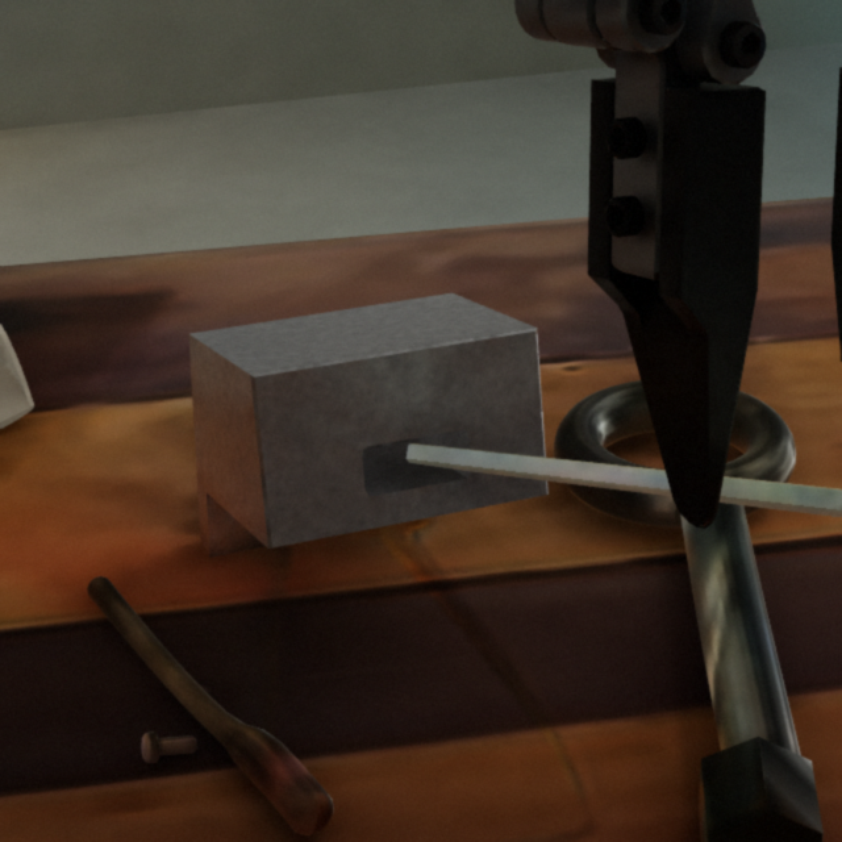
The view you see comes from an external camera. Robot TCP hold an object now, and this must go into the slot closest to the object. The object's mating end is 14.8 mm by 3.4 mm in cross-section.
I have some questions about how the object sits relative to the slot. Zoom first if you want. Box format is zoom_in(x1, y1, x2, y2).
zoom_in(330, 290, 650, 610)
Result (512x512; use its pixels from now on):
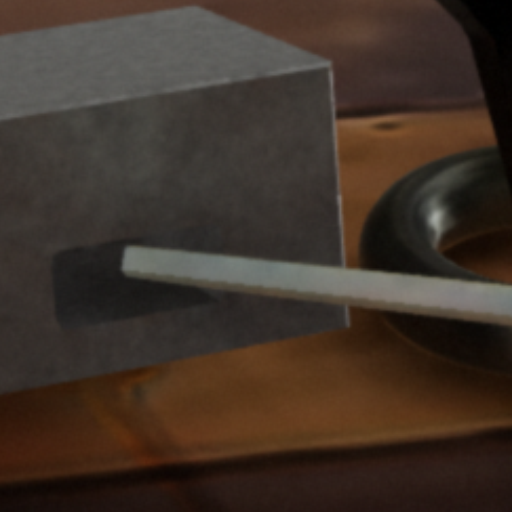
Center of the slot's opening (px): (139, 276)
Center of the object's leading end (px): (151, 264)
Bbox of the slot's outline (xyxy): [49, 222, 227, 331]
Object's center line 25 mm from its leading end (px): (279, 279)
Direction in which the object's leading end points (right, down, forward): [-0.53, -0.05, 0.84]
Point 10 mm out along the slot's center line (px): (172, 297)
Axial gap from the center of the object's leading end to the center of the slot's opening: 4 mm
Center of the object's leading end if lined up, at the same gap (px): (153, 285)
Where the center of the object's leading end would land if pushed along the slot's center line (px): (138, 256)
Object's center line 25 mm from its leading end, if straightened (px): (238, 318)
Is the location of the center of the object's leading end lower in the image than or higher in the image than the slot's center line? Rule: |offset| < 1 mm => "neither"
Higher
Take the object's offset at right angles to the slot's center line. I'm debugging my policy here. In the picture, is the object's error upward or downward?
Upward
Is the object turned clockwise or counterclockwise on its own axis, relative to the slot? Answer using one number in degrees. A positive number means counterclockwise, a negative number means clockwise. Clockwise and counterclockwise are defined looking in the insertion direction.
-19
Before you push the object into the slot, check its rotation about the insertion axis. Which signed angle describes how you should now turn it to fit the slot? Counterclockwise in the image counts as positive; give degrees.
+19°
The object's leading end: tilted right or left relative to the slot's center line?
Left
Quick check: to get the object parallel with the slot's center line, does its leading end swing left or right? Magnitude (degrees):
11° right
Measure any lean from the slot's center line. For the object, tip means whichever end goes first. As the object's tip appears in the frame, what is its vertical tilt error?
Tip tilted down
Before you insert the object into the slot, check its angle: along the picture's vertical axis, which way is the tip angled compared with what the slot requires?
Down
